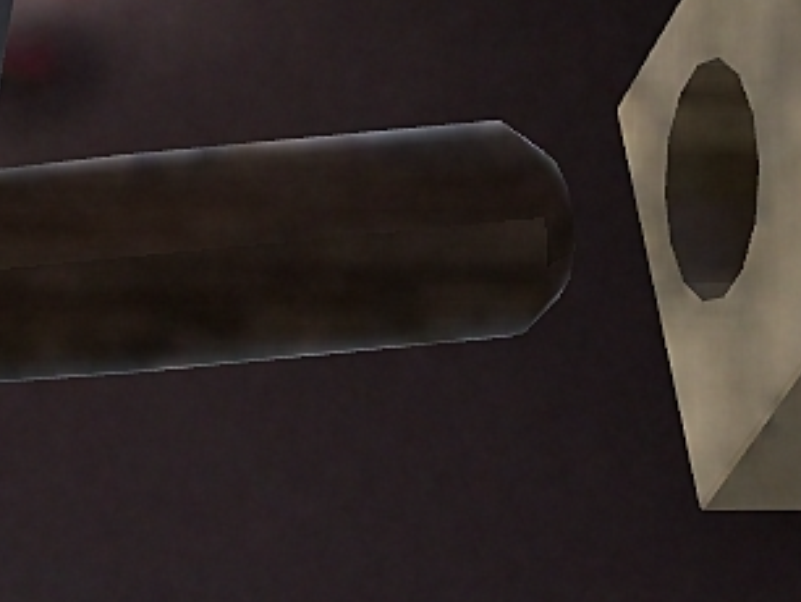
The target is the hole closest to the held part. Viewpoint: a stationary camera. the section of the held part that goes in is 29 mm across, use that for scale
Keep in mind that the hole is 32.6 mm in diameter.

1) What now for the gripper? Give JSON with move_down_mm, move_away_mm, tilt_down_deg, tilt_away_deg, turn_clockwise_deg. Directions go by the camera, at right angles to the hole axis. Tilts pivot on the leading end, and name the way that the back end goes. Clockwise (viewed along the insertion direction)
{"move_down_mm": -6.5, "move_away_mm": -10.7, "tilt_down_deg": -6, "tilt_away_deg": 3, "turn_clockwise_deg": 0}
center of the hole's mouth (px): [710, 179]
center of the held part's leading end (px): [543, 224]
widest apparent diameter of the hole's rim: 241 px
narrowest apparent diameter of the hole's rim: 93 px
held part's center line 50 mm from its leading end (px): [187, 258]
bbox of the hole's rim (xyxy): [665, 59, 758, 300]
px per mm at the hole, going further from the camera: 2.9
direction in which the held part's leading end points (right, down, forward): [0.90, -0.08, 0.43]
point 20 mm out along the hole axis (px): [569, 176]
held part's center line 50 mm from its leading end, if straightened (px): [179, 217]
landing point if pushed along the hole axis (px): [679, 227]
